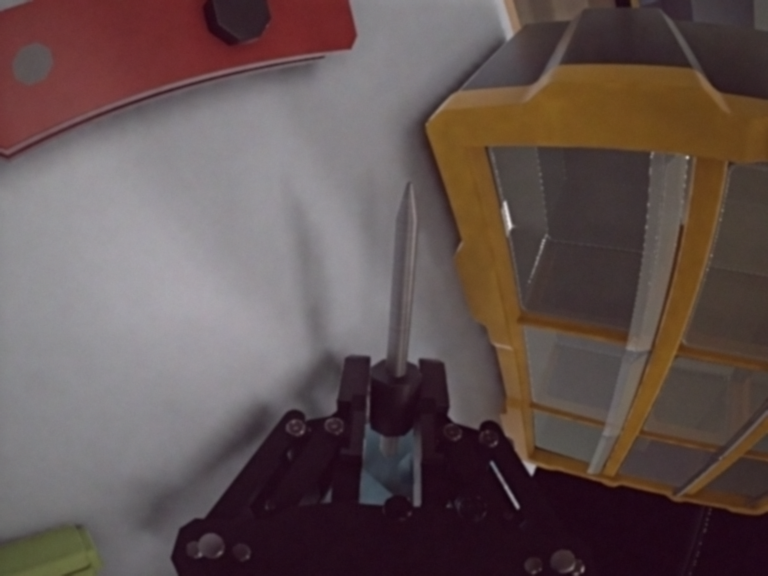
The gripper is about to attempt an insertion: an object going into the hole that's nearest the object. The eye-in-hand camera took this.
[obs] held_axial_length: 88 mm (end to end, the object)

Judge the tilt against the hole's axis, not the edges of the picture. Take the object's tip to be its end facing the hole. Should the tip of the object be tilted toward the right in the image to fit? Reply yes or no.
yes

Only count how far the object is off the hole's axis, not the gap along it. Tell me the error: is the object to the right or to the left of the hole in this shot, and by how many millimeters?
To the left, 11.7 millimeters

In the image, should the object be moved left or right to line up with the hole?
Right

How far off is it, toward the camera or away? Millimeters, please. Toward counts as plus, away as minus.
-3.6 mm

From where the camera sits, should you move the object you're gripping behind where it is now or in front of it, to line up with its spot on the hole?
In front

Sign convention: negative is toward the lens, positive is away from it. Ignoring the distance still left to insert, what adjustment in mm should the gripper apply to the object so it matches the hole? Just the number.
-3.6
